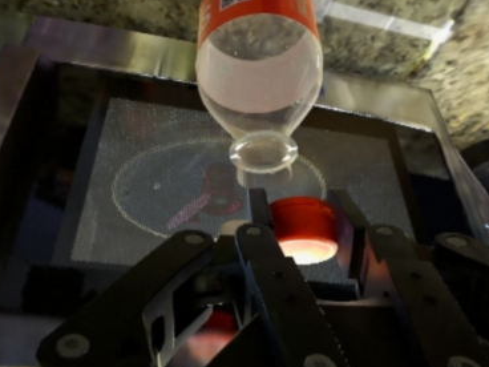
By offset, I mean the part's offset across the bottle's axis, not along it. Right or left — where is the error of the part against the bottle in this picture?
Right
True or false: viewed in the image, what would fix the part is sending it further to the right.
False
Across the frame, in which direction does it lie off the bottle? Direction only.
right
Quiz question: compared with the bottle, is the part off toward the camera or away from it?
Toward it
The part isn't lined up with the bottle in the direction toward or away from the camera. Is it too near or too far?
Too near
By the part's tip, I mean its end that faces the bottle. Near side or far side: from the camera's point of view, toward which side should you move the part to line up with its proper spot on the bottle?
Far side
